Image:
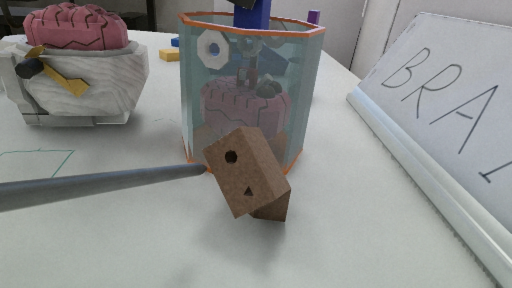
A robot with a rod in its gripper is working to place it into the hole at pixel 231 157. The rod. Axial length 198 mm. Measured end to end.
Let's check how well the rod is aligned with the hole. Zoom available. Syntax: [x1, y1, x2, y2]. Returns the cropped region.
[160, 120, 260, 220]
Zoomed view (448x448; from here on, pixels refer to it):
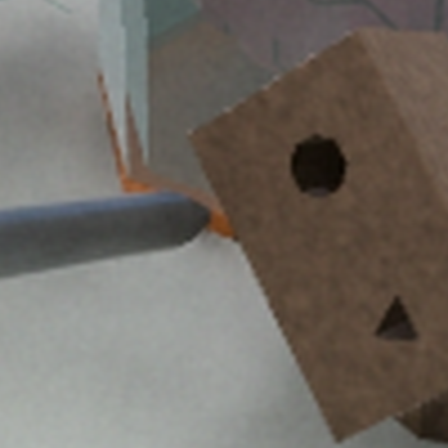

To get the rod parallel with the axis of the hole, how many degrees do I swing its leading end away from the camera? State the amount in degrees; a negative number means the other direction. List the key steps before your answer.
If it were straight, the rod would be seen about 32° from end-on
It's seen about 30° from end-on
Its tail end leans 32 - 30 = 2° towards the camera, so its leading end points away from the camera
=> -2

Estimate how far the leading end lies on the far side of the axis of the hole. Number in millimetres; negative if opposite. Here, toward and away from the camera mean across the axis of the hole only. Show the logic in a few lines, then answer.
Leading end at [205, 215], hole at [318, 166]
Gap along the axis ≈ 8.6 mm
Pushed straight in, it lands at [243, 207]
Its miss has a component of 80.3 px away from the camera
Scale that way ≈ 7.62 px/mm
Offset = 80.3 / 7.62 = 10.5 mm
=> 10.5

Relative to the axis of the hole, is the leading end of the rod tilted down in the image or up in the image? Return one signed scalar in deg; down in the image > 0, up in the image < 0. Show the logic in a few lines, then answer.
Leading end at [205, 215]
30 mm back along its center line: [35, 240]
If it were straight, that would be at [28, 252]
The difference has a component of 10.7 px up in the image
At about 11.17 px/mm, that's 10.7 / 11.17 = 1.0 mm
Its tail end leans asin(1.0 / 30) = 2° that way, so its leading end points down in the image
=> 2
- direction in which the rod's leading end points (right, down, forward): [0.34, 0.00, 0.94]
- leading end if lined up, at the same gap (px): [282, 172]
